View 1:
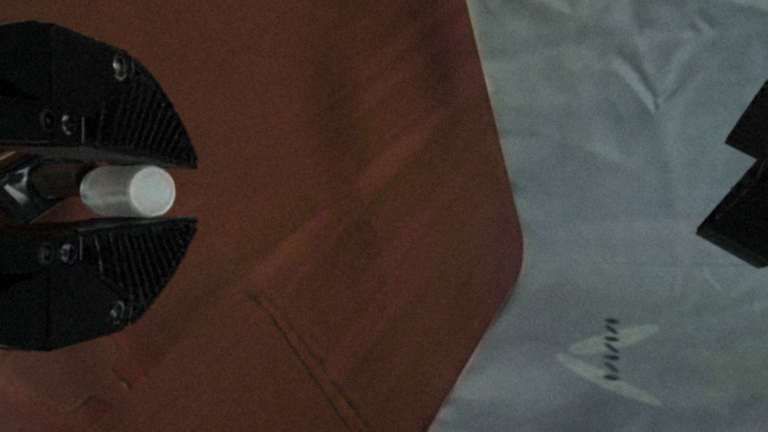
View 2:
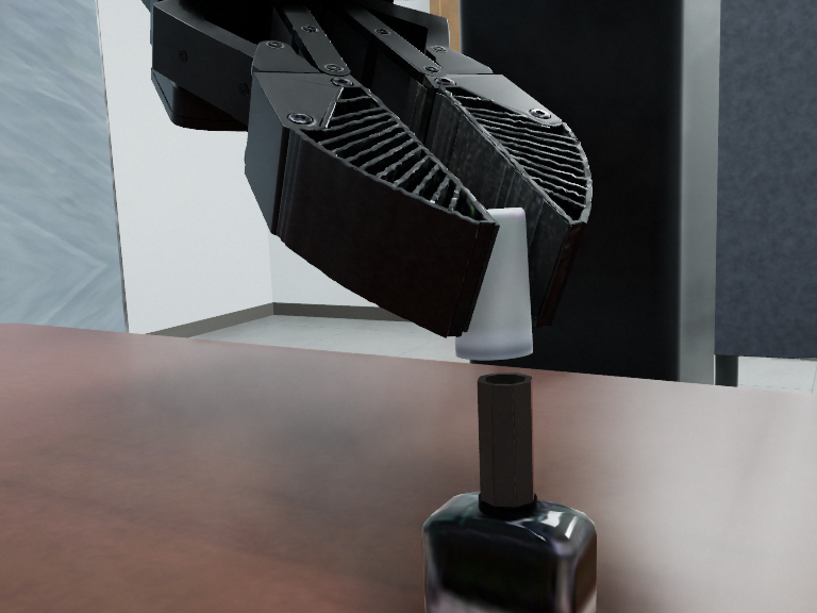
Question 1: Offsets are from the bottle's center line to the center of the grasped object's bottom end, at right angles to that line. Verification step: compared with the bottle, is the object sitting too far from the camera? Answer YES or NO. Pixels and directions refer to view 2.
NO
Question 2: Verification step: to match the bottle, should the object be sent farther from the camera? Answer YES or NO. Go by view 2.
YES
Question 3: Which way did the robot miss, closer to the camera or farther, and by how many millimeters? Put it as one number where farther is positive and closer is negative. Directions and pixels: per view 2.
-4.0 mm
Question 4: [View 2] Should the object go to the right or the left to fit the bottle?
It should go to the right.
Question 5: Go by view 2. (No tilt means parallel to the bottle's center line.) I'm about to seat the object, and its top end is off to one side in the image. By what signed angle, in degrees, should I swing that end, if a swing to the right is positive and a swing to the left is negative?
2°
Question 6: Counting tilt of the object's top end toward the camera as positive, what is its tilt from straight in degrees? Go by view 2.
-2°
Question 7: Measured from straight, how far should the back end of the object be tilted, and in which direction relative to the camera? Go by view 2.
2°, toward the camera
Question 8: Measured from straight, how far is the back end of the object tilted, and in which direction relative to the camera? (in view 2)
2°, away from the camera
